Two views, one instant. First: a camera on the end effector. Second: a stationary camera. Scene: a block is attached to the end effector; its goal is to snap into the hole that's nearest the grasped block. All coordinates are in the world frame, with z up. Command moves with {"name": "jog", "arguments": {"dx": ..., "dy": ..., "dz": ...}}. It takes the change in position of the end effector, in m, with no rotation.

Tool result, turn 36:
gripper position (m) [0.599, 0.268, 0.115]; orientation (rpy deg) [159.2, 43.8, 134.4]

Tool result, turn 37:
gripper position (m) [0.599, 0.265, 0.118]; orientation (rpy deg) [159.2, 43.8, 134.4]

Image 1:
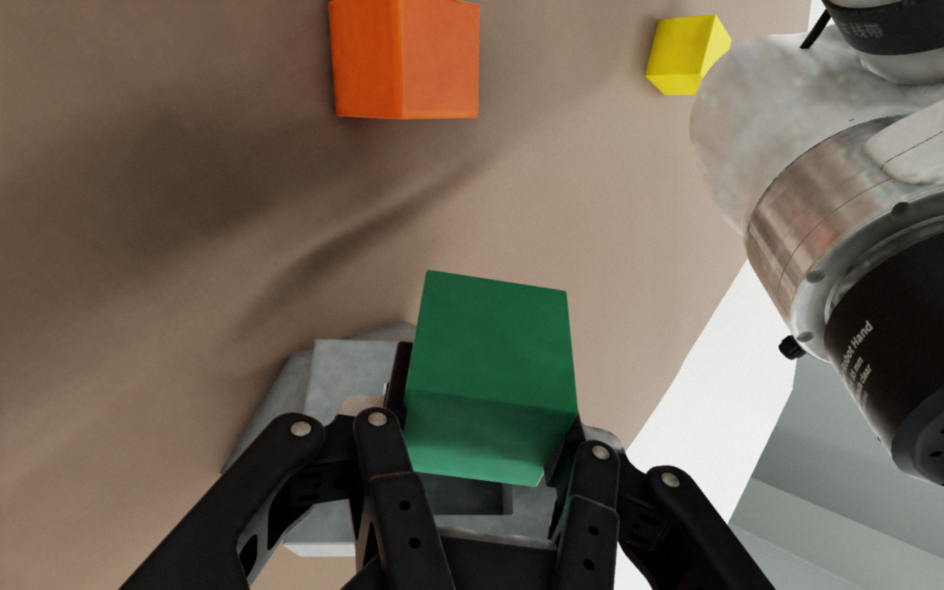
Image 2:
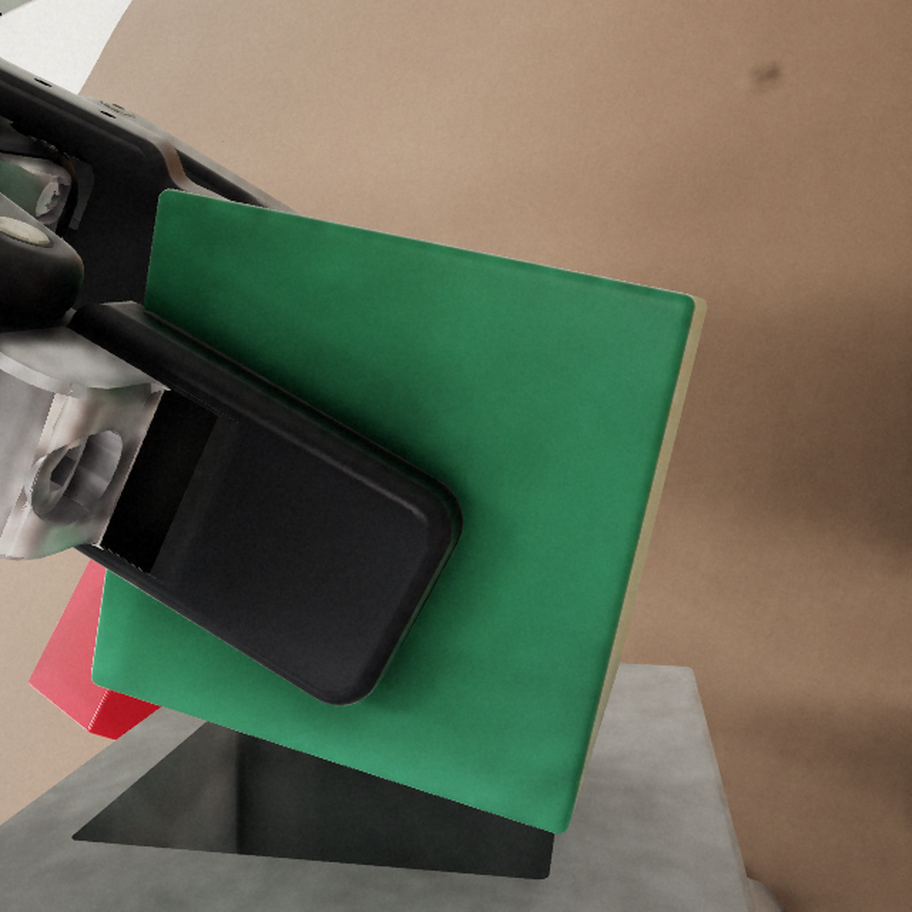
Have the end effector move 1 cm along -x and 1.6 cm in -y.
{"name": "jog", "arguments": {"dx": -0.010, "dy": -0.016, "dz": 0.000}}
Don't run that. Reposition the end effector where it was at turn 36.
{"name": "jog", "arguments": {"dx": 0.000, "dy": 0.003, "dz": -0.003}}
